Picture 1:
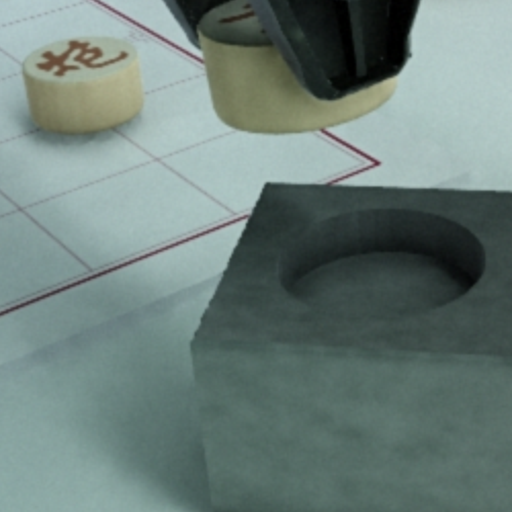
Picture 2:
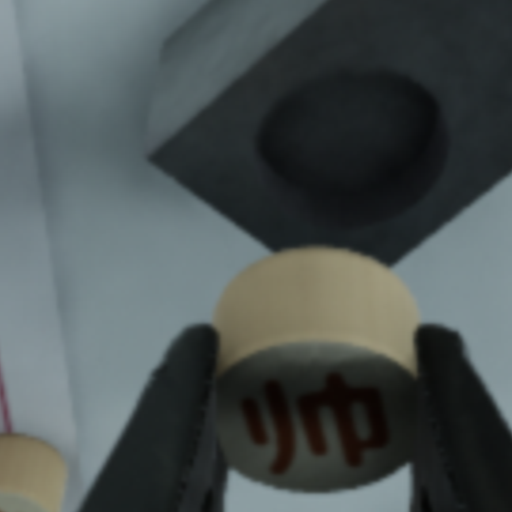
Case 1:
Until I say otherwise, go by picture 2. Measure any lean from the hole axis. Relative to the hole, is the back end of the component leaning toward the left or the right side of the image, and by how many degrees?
Toward the left side, 5.4 degrees
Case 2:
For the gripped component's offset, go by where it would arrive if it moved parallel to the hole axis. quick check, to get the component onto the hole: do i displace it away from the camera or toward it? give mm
toward the camera, 4 mm
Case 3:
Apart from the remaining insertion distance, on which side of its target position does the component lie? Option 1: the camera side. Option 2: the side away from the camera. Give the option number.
2
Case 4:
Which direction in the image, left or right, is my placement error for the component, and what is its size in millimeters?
Left, 8 mm
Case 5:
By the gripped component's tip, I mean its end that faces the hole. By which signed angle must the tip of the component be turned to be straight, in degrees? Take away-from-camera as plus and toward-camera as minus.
+1.6°
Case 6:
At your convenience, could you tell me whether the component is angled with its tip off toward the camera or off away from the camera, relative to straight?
Toward
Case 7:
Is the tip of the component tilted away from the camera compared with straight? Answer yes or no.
no
